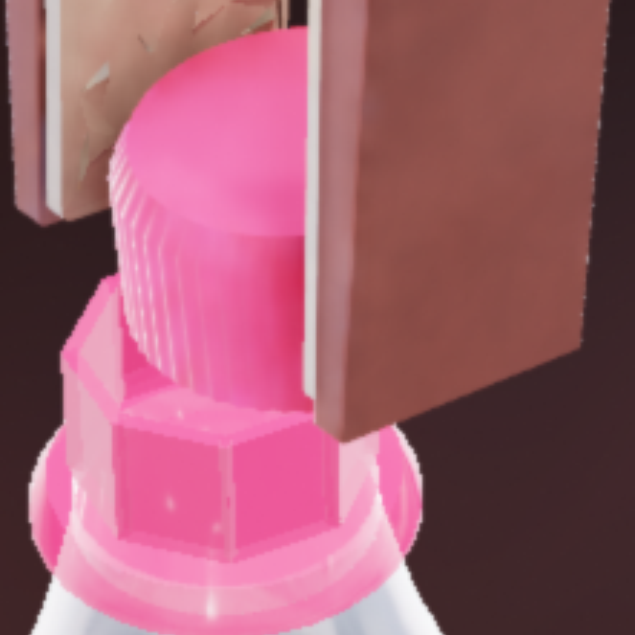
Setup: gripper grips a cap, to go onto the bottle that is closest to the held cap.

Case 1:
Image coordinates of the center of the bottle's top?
(218, 343)
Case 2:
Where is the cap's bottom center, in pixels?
(316, 291)
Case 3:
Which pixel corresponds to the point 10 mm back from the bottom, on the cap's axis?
(306, 191)
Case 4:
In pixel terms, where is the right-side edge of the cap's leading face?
(509, 275)
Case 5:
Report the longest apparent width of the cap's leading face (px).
385
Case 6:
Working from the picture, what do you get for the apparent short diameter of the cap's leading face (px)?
236
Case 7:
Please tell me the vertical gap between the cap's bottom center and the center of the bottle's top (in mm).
6.4
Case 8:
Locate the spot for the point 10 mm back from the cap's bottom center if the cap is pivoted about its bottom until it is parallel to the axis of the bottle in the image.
(313, 193)
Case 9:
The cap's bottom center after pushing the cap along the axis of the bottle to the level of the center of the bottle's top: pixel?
(318, 352)
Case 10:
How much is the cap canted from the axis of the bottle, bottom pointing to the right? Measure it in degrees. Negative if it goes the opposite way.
+3.4
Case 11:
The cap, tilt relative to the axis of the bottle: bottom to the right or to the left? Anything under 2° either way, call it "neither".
Right
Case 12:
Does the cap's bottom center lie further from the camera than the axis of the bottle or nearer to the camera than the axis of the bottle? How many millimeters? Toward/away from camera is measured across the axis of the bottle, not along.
1.6 mm nearer
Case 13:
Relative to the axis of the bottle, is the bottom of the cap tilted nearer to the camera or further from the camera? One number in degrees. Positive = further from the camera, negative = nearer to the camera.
-2.3
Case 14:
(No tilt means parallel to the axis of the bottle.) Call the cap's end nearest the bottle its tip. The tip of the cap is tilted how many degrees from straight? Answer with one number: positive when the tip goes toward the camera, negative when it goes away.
+2.3°
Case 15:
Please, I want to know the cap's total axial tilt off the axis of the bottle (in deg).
4.1
